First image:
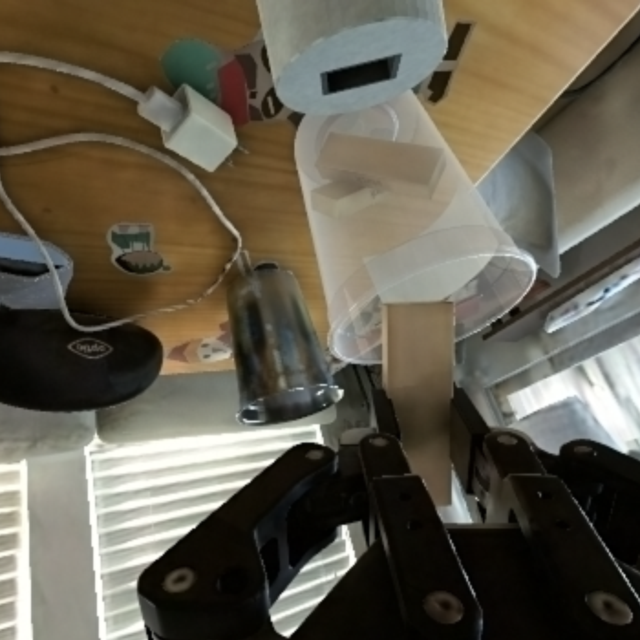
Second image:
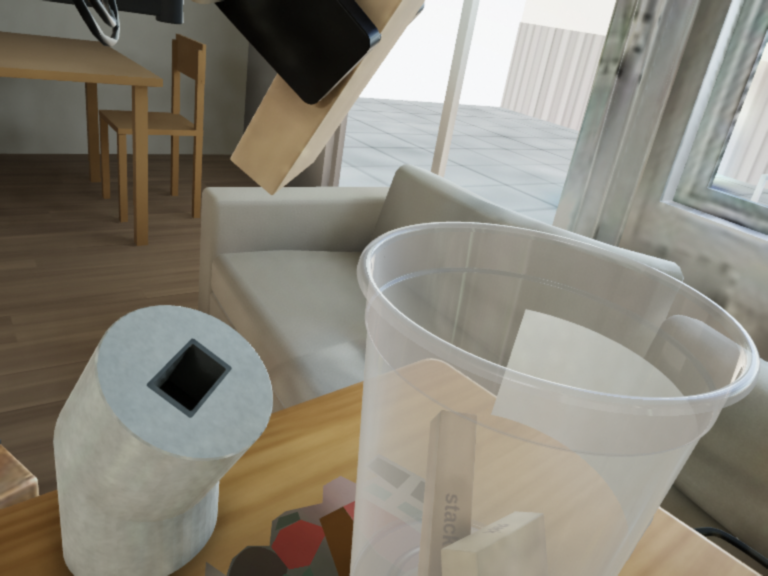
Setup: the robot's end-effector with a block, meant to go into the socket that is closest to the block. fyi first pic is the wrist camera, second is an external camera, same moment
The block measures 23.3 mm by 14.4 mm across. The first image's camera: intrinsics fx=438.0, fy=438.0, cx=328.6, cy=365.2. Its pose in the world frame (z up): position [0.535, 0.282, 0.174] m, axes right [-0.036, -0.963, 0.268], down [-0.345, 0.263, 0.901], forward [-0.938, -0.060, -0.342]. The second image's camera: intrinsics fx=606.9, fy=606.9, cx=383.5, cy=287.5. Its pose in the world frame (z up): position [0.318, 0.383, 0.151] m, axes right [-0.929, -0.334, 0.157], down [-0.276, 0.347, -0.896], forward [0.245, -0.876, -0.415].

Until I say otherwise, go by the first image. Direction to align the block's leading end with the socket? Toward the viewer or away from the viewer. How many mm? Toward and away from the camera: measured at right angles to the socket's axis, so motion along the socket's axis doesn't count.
Away, 15.9 mm
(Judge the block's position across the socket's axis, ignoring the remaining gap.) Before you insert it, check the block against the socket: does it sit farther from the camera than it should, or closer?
Closer
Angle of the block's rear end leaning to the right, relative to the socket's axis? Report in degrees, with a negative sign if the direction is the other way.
-10
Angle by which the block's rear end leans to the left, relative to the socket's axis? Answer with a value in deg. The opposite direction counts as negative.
10
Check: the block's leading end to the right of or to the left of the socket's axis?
Right
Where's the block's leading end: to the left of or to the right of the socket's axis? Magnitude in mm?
Right, 5.5 mm
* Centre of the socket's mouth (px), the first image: [360, 75]
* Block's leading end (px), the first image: [416, 302]
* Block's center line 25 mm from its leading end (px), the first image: [416, 371]
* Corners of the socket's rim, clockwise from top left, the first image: [326, 73], [395, 56], [390, 77], [328, 93]
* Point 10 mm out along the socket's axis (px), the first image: [365, 104]
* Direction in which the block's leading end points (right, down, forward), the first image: [-0.04, -0.98, -0.18]
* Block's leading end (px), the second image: [273, 161]
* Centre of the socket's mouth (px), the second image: [191, 376]
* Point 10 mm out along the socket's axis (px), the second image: [203, 359]
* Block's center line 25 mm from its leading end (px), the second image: [316, 93]
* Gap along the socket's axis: 83.6 mm
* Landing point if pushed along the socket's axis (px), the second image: [157, 341]
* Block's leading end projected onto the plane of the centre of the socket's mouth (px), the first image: [371, 48]
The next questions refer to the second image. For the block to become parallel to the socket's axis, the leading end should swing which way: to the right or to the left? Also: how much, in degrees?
0°
